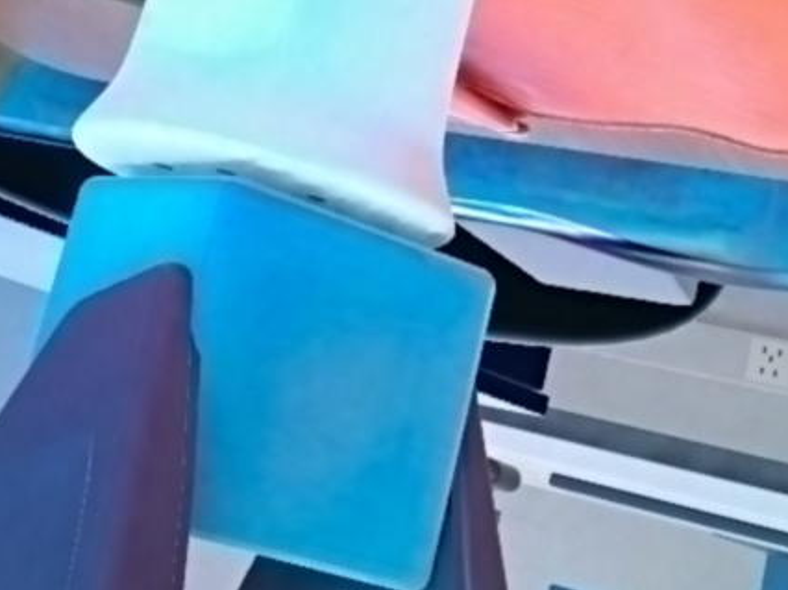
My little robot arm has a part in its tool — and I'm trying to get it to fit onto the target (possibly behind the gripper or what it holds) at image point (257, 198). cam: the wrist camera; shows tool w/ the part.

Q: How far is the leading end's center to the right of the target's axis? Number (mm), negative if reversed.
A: 2.4

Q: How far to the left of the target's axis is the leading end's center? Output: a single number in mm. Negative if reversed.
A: -2.4

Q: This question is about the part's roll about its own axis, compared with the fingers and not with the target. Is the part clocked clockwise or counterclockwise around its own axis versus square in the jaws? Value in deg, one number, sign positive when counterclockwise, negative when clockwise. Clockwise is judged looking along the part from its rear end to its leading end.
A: 5

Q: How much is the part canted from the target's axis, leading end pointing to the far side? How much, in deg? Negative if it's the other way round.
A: 0

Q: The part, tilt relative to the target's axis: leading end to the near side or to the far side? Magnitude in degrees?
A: 0°

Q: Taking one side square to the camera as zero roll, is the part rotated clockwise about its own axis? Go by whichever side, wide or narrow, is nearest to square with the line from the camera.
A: Yes

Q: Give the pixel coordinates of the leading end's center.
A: (285, 221)

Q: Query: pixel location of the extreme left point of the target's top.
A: (67, 145)

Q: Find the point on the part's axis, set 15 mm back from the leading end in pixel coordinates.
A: (232, 422)

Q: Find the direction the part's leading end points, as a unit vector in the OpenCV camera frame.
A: [0.26, -0.93, 0.26]

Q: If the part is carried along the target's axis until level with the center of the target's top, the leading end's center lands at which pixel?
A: (289, 207)

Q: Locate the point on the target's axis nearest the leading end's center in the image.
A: (253, 212)

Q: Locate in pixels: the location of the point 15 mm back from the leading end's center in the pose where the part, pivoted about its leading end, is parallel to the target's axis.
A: (232, 421)

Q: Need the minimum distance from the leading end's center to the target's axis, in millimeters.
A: 2.5

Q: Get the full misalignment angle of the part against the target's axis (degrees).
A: 0
